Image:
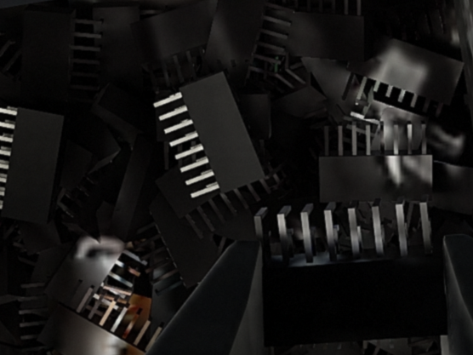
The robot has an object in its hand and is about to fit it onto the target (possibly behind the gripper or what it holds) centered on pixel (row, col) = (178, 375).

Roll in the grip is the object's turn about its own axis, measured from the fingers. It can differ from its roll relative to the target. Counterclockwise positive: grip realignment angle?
-5°
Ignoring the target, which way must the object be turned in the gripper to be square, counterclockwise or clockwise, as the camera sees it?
It must be turned clockwise in the gripper.
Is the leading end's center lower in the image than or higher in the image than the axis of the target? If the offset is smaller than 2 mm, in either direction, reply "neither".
higher
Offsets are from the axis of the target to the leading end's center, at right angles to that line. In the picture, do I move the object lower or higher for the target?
Move it lower in the picture.
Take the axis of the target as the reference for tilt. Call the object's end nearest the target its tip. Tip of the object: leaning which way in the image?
Right
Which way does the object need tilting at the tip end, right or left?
Left
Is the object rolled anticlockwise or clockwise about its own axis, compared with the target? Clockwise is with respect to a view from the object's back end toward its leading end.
anticlockwise
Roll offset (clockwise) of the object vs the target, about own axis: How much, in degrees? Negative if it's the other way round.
-5
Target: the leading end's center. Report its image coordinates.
(350, 263)
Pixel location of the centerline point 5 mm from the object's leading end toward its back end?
(345, 276)
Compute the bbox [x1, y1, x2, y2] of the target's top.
[318, 154, 433, 203]
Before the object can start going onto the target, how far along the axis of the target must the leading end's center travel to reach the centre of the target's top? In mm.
Can't tell exactly when looking along the axis: about 62 to 82 mm. A side view would help.
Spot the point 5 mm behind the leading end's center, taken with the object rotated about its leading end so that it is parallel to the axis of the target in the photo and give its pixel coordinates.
(350, 278)
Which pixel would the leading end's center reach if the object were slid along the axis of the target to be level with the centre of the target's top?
(356, 131)
